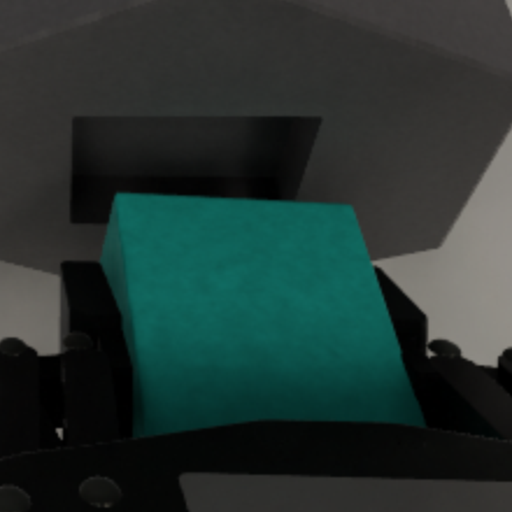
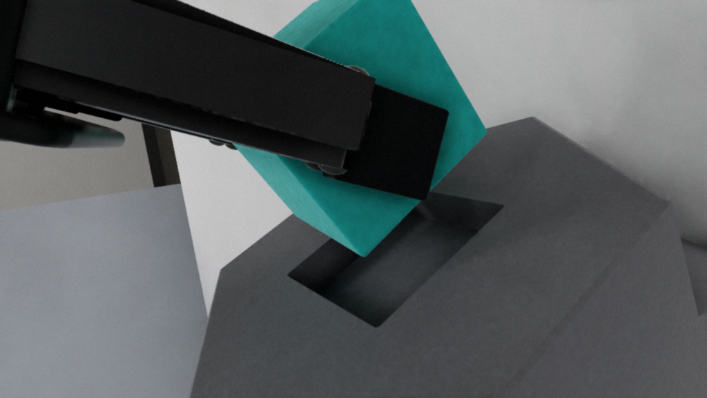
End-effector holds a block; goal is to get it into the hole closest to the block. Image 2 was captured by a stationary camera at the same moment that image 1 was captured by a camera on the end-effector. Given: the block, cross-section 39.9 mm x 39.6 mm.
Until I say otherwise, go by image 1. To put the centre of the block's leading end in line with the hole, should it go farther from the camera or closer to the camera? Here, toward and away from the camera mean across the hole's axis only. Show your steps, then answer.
Image 1: leading end at (211, 262), hole at (185, 175)
Image 2: leading end at (383, 179), hole at (387, 242)
Let g be the gap along the axis, d the offset away from image 1's camera, and s the offset to the right in image 1
s ≈ 2.3 mm
In image 1 it looks 15.1 mm out along the axis: 0.89 g + 0.46 d = 15.1
In image 2 it looks 6.4 mm across the axis (right is positive): 0.83 d - 0.56 s = 6.4
Solving: g = 12.2 mm, d = 9.3 mm
=> closer

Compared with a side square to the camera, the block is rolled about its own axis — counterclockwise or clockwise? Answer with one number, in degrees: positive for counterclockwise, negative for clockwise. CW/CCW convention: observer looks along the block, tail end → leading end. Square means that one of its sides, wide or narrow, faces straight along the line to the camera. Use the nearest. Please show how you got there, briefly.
Across its leading end, its midline runs from (99, 256) to (323, 268)
Square to the camera, that would run from (100, 275) to (326, 249)
So it's rolled about 17° clockwise
=> -17

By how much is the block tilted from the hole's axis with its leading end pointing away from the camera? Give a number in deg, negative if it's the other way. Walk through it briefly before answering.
Leading end at (211, 262)
20 mm back along its center line: (233, 373)
If it were straight, that would be at (227, 381)
The difference has a component of 6.2 px closer to the camera
At about 2.1 px/mm, that's 6.2 / 2.1 = 3.0 mm
Its tail end leans asin(3.0 / 20) = 9° that way, so its leading end points farther from the camera
=> 9

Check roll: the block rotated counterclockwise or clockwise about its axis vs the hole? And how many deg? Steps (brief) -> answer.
Across its leading end, its midline runs from (99, 256) to (323, 268)
Matched to the hole, that would run from (98, 263) to (325, 261)
So it's rolled about 6° clockwise
=> 6 degrees clockwise

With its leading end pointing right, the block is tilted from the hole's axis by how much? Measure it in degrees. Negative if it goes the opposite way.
-3

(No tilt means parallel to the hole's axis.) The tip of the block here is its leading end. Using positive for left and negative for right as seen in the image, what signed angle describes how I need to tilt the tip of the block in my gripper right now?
-3°
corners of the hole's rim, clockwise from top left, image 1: (72, 116), (323, 116), (285, 226), (70, 224)
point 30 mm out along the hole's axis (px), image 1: (208, 347)
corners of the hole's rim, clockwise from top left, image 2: (286, 275), (394, 185), (505, 205), (376, 328)
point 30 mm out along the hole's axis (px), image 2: (331, 137)
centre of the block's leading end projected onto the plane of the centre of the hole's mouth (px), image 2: (403, 218)
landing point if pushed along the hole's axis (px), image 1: (201, 197)
